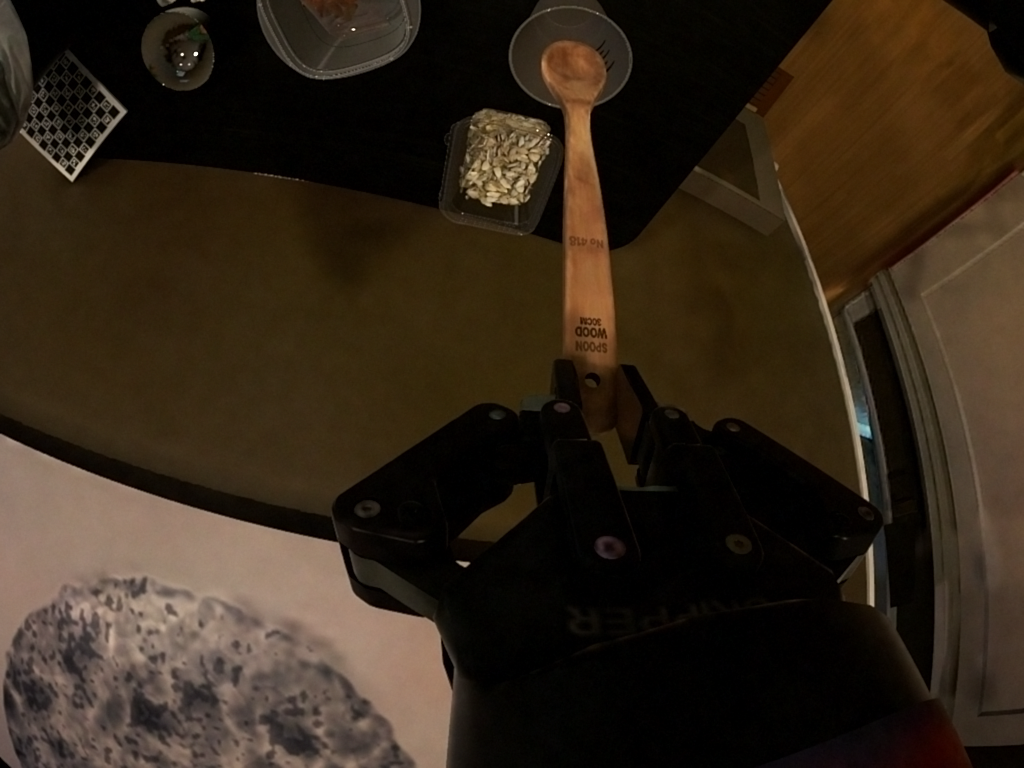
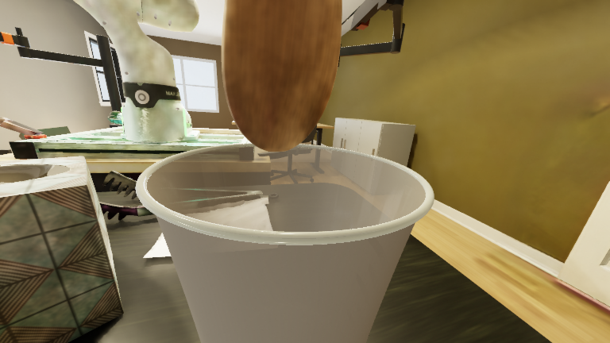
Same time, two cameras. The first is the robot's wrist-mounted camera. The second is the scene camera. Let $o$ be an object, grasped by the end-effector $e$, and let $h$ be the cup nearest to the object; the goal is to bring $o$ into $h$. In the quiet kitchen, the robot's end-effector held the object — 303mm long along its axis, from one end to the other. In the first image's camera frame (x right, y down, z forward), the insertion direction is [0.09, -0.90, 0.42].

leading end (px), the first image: x=571, y=44
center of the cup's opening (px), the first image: x=570, y=60
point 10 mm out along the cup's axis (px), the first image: x=570, y=65
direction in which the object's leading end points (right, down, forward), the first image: [0.06, -0.93, 0.37]
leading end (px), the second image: x=275, y=151
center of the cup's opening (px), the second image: x=294, y=163
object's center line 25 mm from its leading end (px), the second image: x=279, y=93
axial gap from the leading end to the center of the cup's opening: 1.7 mm
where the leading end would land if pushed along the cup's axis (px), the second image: x=275, y=154
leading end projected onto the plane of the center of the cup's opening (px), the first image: x=571, y=43

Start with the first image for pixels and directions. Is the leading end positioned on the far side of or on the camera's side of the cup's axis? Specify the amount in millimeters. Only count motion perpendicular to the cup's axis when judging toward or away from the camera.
16.1 mm to the camera's side

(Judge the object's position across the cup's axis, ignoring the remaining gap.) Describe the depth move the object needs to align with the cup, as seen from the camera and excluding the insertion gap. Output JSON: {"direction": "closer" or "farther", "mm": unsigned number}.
{"direction": "farther", "mm": 16.1}

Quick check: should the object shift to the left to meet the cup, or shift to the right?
It should shift to the left.

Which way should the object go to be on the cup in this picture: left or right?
left

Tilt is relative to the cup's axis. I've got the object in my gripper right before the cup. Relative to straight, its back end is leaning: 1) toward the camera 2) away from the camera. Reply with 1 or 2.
2

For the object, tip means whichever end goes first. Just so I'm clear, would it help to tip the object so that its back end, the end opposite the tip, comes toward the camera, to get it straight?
Yes

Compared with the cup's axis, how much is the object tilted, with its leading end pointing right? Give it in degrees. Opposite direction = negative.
-1

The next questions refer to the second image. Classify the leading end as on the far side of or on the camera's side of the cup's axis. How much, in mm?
13.8 mm to the far side

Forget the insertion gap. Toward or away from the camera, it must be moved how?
Toward the camera
